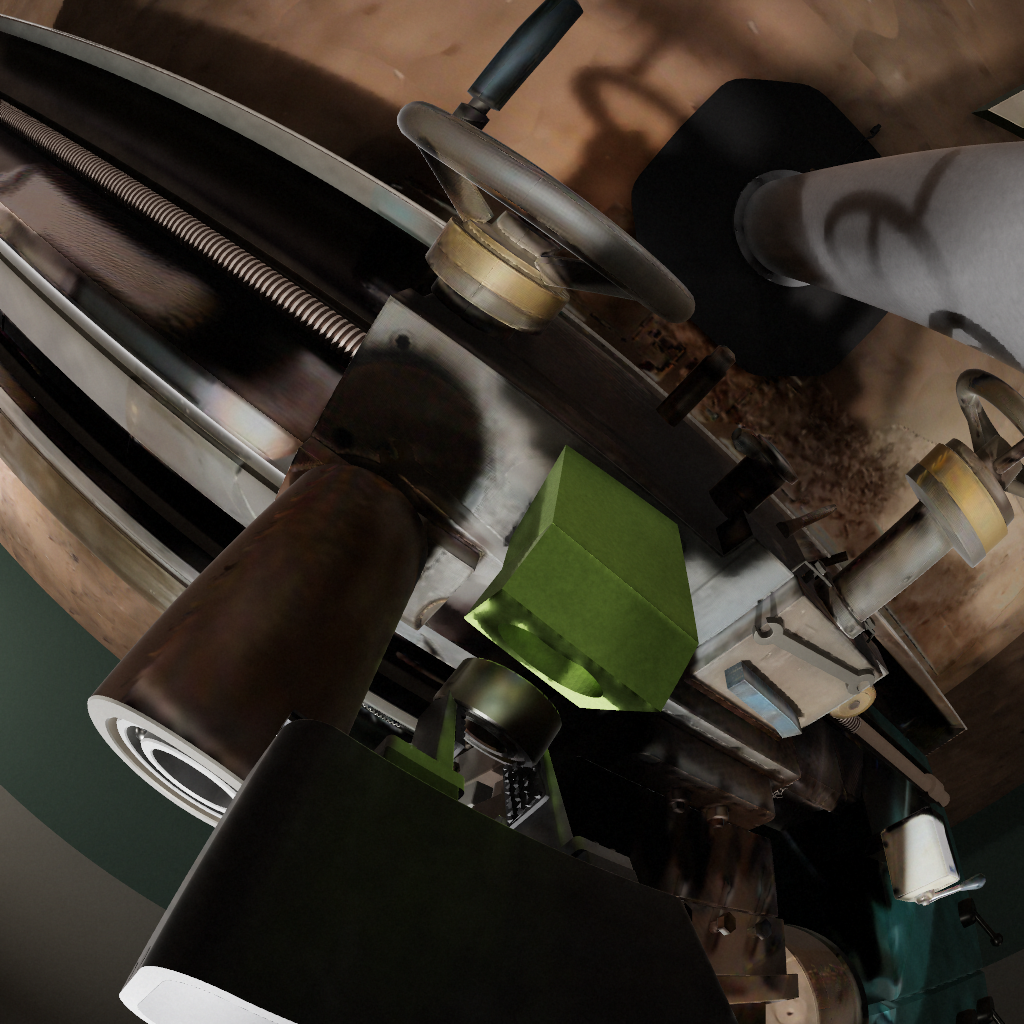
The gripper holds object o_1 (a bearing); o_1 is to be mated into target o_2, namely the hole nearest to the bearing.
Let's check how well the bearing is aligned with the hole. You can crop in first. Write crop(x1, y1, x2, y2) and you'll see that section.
crop(340, 530, 600, 790)
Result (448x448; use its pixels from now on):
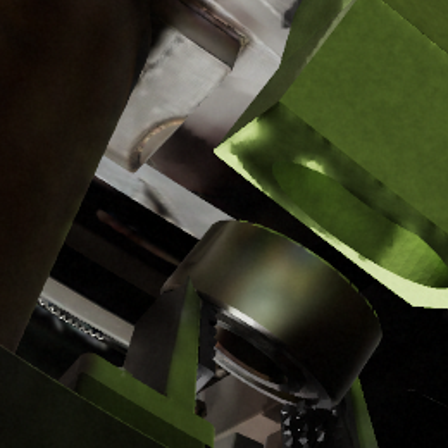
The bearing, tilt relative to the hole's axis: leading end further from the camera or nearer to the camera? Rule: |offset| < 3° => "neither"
Further
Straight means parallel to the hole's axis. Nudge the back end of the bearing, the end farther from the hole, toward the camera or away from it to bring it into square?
Away from it
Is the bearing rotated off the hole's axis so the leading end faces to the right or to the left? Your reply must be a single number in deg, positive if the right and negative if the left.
-1
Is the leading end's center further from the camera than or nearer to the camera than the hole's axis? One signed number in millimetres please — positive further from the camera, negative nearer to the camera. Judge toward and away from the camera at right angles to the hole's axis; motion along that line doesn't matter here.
-3.6
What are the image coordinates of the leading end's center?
(294,284)
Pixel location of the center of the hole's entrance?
(360,228)
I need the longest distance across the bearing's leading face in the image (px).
204
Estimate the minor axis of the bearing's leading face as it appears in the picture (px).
70
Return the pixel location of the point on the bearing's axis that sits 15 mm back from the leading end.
(260,332)
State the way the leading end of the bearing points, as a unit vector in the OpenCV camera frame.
[0.54, -0.60, 0.59]
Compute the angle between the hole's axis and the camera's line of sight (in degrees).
77
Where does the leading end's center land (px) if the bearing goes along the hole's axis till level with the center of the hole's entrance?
(345,214)
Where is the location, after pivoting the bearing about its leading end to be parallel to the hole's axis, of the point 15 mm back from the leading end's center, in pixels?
(258,333)
